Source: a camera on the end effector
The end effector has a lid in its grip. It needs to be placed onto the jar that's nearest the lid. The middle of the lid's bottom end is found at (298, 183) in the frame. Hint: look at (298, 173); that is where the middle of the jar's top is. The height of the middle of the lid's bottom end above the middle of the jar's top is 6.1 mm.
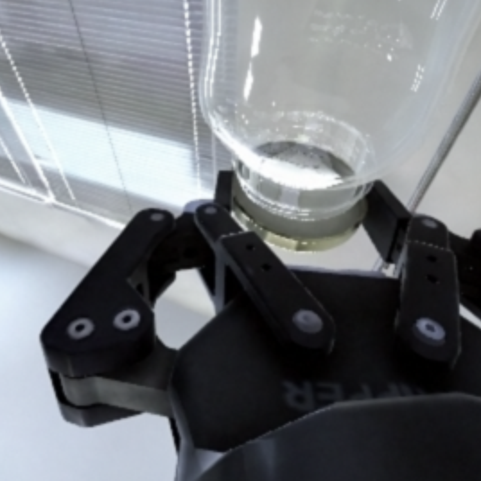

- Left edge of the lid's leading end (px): (231, 166)
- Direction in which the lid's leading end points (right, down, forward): [0.07, -0.70, -0.71]
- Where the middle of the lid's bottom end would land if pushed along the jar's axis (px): (299, 174)
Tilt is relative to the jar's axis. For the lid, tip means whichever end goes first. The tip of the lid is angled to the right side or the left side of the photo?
It is angled to the right side.
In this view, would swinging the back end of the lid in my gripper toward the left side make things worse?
Yes
